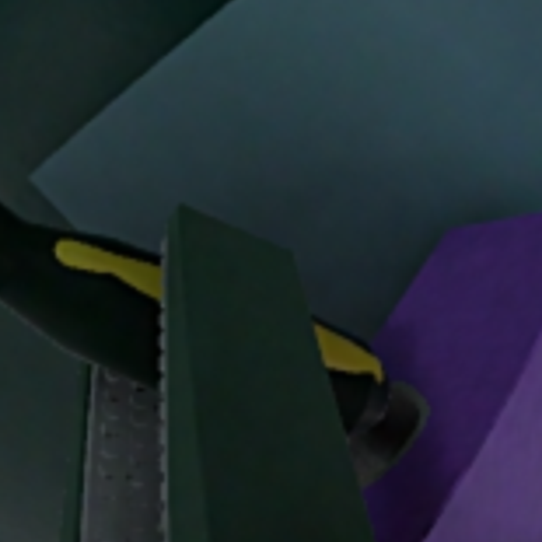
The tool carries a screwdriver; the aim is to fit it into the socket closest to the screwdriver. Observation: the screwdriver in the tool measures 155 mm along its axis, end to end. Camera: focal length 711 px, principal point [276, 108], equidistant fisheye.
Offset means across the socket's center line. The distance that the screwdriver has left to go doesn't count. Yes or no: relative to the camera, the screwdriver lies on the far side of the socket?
No
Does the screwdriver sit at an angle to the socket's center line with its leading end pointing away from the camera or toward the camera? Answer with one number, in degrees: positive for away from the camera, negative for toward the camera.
+9
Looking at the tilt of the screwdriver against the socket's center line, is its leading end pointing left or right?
Right
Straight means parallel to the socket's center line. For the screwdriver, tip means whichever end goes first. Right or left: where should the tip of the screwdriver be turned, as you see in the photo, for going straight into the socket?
left
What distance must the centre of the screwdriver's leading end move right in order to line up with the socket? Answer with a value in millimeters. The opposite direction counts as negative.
-6.9
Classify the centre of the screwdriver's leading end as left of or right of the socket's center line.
Right
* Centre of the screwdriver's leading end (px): [372, 400]
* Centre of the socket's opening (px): [363, 436]
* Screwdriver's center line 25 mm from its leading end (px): [273, 366]
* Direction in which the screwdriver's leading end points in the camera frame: [0.81, 0.46, 0.36]
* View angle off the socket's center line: 56°
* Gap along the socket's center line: 7.6 mm
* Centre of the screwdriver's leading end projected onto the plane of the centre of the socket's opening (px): [393, 421]
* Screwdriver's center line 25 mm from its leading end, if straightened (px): [297, 320]
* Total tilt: 24°
